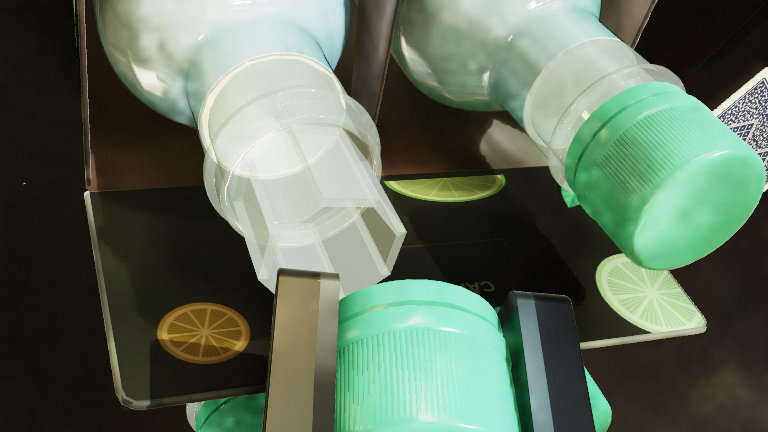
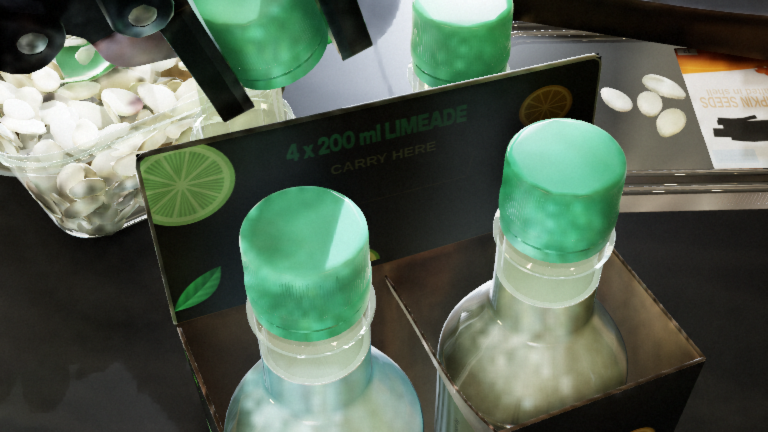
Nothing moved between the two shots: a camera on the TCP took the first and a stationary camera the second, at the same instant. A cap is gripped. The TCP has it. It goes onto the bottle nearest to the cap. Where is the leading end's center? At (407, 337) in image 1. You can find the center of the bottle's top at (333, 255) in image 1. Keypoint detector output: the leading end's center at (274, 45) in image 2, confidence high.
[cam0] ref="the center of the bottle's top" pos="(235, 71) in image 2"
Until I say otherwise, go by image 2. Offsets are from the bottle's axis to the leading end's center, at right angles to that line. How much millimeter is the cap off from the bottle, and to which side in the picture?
9.3 mm to the right
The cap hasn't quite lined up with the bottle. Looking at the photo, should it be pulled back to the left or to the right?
It should be pulled back to the left.
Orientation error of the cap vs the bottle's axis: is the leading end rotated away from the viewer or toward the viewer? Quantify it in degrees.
Away, 10 degrees
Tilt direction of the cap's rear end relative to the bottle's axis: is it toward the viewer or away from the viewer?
Toward
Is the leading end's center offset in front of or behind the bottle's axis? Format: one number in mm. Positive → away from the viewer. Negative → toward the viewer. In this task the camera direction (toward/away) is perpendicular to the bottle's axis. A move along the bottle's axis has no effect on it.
-5.1
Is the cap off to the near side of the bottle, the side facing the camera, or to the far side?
near
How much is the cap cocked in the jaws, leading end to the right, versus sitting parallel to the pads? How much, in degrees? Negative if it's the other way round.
-1
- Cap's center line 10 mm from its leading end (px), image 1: (412, 405)
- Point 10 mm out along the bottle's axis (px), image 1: (358, 311)
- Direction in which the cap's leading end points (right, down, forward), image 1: [-0.05, -0.72, 0.69]
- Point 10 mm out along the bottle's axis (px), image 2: (230, 35)
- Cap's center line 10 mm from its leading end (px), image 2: (259, 15)
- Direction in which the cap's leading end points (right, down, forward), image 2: [0.22, 0.50, 0.84]
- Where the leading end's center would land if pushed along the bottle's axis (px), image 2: (278, 80)
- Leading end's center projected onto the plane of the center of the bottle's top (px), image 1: (382, 285)
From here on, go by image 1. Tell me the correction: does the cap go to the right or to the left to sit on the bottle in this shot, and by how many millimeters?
To the left, 4.2 millimeters
